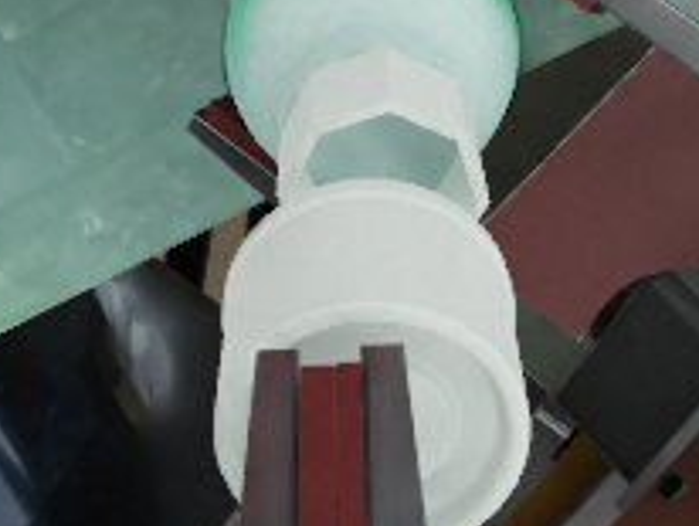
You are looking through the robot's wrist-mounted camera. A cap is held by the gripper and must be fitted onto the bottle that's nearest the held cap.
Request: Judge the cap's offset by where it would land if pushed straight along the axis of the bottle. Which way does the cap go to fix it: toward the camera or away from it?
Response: Toward the camera, 1.8 mm.

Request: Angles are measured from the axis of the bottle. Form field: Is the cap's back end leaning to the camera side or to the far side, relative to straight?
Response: The back end leans 4° to the camera side.

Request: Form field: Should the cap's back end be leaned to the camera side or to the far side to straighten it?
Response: The back end should be leaned 4° to the far side.

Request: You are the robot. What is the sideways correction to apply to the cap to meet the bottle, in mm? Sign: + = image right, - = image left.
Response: +2.6 mm
